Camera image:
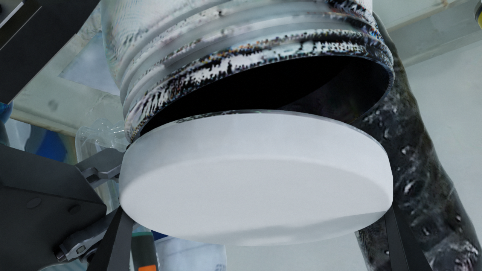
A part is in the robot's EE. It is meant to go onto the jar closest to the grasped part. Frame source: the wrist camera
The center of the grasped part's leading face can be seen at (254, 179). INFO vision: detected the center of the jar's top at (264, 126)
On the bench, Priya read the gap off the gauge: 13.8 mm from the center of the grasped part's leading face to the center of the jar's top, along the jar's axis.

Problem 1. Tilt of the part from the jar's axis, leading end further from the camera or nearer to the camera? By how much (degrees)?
further, 12°
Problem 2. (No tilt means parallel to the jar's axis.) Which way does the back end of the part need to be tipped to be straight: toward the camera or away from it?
The back end needs to be tipped away from the camera.
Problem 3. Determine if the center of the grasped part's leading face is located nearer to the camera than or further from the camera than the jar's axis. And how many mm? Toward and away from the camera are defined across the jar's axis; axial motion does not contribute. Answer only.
further, 10.5 mm
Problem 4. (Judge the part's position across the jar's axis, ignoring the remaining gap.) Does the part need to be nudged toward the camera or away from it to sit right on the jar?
Toward it
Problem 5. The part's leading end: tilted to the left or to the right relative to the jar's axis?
right
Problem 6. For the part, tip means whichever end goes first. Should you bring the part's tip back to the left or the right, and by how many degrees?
The left, 13°
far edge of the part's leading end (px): (262, 217)
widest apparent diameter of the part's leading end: 266 px
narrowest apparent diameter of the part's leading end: 108 px
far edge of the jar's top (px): (269, 157)
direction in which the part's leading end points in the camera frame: [0.01, -0.87, 0.49]
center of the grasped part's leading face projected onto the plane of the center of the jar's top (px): (244, 141)
